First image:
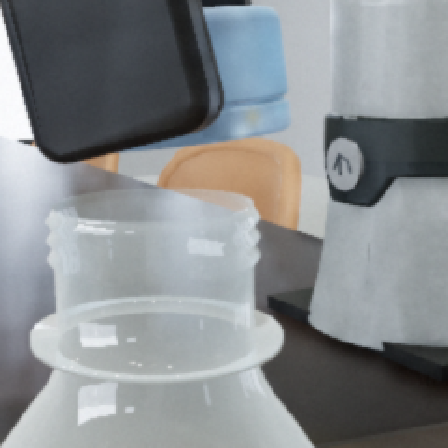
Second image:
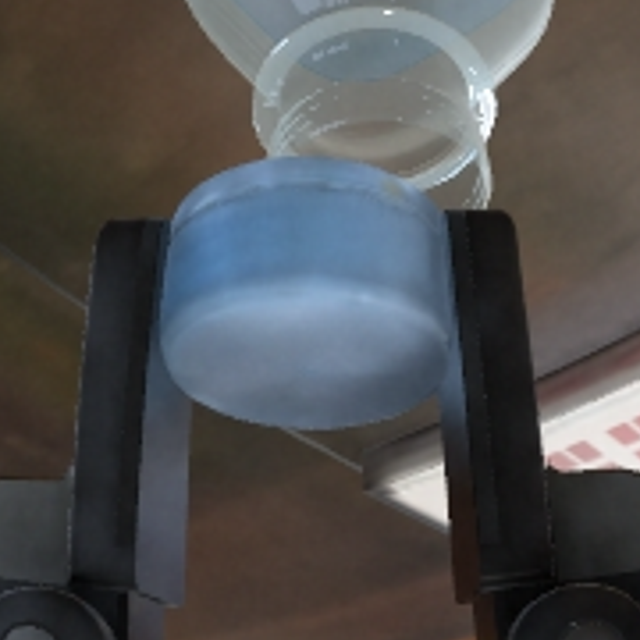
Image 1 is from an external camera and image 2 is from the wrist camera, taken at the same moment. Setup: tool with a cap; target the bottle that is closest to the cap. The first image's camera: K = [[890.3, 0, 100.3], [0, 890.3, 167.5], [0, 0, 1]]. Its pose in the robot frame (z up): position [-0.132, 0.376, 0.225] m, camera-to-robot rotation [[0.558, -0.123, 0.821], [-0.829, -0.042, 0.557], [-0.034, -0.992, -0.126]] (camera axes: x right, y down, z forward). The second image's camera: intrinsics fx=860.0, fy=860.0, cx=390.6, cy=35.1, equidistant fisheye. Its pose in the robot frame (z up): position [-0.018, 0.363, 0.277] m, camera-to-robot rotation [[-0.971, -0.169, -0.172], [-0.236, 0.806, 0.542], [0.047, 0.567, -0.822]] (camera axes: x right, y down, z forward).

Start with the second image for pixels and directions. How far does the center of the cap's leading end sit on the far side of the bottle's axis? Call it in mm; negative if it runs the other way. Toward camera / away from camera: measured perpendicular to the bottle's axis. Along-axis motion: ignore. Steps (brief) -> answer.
The second image: leading end at (309, 247), bottle at (378, 199)
The first image: leading end at (173, 139), bottle at (152, 207)
Let g be the gap along the axis, d the offset away from the second image's camera, and s the offset to the right in the second image
s ≈ -7.9 mm
In the second image it looks 4.9 mm out along the axis: 0.71 g + 0.7 d + 0.04 s = 4.9
In the first image it looks 3.1 mm across the axis (right is positive): -0.95 d - 0.32 s = 3.1
Solving: g = 7.9 mm, d = -0.6 mm
Final answer: -0.6
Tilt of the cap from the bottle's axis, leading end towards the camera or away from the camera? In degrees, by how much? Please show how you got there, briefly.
If it were straight, the cap would be seen about 49° from end-on
It's seen about 54° from end-on
Its back end leans 54 - 49 = 5° away from the camera, so its leading end points towards the camera
Final answer: towards, 5 degrees
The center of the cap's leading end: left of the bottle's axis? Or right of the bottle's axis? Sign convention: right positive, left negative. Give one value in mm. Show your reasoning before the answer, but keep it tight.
Leading end at (309, 247), bottle at (378, 199)
Gap along the axis ≈ 7.9 mm
Pushed straight on, it lands at (311, 196)
Its miss has a component of 67.7 px left
Scale that way ≈ 8.54 px/mm
Offset = 67.7 / 8.54 = 7.9 mm
Final answer: -7.9
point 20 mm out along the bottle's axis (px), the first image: (147, 47)
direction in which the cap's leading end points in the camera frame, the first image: [0.11, 0.99, 0.09]
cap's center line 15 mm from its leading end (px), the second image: (307, 366)
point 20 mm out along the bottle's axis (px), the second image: (386, 338)
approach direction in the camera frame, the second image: [-0.05, -0.57, 0.82]
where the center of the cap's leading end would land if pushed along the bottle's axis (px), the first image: (175, 198)
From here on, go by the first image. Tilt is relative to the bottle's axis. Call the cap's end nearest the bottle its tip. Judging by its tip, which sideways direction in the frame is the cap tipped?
Right
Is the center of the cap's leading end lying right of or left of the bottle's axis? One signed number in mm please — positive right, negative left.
3.0
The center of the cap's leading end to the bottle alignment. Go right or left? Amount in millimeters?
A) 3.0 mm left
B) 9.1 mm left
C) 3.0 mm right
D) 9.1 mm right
A
